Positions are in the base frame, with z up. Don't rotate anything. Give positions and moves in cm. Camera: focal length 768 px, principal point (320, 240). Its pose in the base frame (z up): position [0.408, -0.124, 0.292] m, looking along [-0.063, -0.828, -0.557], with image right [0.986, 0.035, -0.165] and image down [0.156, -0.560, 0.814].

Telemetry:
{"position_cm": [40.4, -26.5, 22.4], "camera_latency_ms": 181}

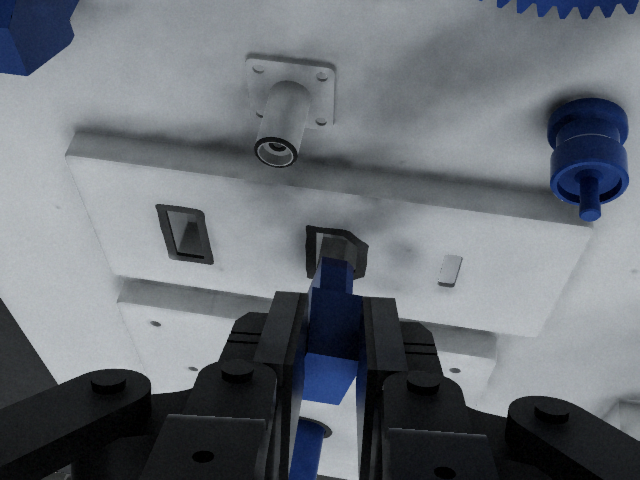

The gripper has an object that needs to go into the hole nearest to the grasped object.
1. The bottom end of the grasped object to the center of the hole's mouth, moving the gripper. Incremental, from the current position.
[0.0, 0.0, -0.7]
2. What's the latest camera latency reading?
181 ms
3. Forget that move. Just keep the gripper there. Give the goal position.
[40.4, -26.5, 22.4]
